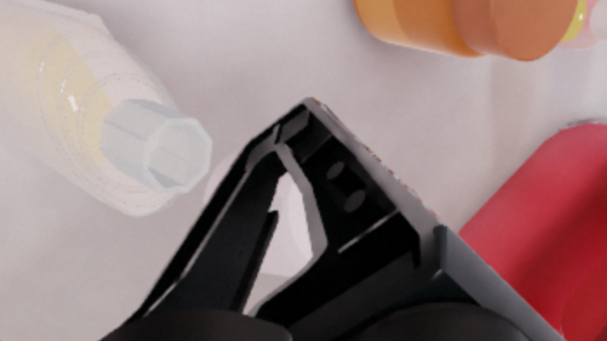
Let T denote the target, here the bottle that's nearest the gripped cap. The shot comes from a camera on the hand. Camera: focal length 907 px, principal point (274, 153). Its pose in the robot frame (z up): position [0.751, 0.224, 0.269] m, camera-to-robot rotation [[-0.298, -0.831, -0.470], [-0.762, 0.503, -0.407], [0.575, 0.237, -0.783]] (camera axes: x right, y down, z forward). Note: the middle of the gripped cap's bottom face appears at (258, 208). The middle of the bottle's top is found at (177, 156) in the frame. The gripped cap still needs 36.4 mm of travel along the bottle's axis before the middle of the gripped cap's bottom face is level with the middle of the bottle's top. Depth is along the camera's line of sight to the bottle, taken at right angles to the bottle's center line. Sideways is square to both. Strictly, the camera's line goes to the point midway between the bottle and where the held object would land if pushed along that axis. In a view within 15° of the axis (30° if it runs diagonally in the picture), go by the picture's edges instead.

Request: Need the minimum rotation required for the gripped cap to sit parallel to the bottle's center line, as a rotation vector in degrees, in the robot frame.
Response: [-6, -16, 0]
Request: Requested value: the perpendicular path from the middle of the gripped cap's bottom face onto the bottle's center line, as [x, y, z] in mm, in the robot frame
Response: [-2.7, -4.3, 0.0]
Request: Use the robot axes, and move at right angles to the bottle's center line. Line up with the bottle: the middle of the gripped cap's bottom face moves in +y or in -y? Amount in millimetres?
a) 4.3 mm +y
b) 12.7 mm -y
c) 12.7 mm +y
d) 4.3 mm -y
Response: d
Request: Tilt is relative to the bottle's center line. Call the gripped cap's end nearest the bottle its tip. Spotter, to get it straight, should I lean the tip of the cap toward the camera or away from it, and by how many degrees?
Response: Toward the camera, 10°
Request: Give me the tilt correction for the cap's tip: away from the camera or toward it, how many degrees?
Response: Toward the camera, 10°
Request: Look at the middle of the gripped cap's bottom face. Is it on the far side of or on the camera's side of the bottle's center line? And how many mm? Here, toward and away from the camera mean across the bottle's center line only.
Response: 4.7 mm to the camera's side
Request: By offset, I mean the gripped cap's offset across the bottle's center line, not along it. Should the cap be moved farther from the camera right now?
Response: Yes
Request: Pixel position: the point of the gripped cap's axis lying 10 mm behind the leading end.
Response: (292, 208)
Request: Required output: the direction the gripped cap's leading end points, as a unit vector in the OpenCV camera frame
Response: [-0.54, 0.05, 0.84]
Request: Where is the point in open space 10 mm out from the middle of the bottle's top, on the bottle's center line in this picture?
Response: (203, 168)
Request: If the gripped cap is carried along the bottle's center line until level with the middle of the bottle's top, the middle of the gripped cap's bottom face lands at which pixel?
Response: (155, 155)
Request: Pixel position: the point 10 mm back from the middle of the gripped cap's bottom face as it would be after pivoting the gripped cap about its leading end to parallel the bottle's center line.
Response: (294, 226)
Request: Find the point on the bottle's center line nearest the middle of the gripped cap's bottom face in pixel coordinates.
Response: (283, 207)
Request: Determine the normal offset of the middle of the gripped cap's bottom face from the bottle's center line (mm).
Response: 5.1
